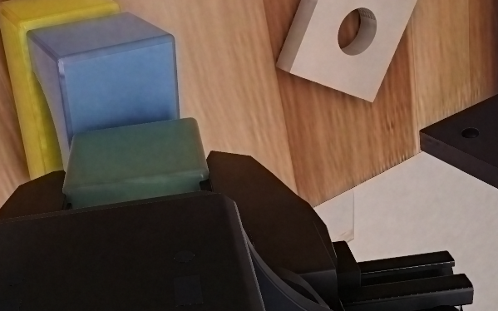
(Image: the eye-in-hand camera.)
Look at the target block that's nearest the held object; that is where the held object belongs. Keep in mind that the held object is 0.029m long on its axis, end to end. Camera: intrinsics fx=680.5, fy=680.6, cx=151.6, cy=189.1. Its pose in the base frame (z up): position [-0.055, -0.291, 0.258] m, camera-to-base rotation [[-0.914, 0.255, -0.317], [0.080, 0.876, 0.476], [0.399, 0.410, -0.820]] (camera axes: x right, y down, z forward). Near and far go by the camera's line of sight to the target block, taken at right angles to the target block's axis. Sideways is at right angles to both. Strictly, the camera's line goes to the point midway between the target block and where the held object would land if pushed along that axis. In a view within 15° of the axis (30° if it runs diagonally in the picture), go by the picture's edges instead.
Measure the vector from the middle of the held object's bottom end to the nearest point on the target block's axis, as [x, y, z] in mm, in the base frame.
[0.0, -0.3, 0.0]
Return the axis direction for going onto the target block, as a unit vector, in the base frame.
[0.00, 0.00, -1.00]
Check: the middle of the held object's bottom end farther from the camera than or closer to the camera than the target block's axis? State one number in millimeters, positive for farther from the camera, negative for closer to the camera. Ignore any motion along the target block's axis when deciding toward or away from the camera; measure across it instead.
0
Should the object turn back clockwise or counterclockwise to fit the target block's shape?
clockwise
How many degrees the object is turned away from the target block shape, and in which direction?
3° counterclockwise
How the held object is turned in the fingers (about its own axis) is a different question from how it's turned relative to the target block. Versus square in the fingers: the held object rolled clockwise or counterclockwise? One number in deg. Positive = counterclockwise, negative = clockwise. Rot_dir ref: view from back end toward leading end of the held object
-1
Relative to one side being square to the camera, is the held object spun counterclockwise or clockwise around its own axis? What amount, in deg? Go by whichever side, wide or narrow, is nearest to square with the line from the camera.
counterclockwise, 6°
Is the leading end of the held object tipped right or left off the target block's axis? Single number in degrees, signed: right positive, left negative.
18
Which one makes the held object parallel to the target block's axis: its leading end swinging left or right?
left
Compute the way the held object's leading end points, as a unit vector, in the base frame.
[-0.37, 0.02, -0.93]
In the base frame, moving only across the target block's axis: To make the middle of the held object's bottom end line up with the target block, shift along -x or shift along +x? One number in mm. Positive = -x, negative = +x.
0
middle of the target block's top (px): [130, 164]
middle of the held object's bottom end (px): [142, 177]
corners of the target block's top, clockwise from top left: [56, 58], [176, 34], [190, 248], [89, 280]
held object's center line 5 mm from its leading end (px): [142, 186]
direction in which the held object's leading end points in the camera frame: [-0.03, -0.46, 0.89]
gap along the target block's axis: 7 mm
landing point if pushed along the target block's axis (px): [130, 165]
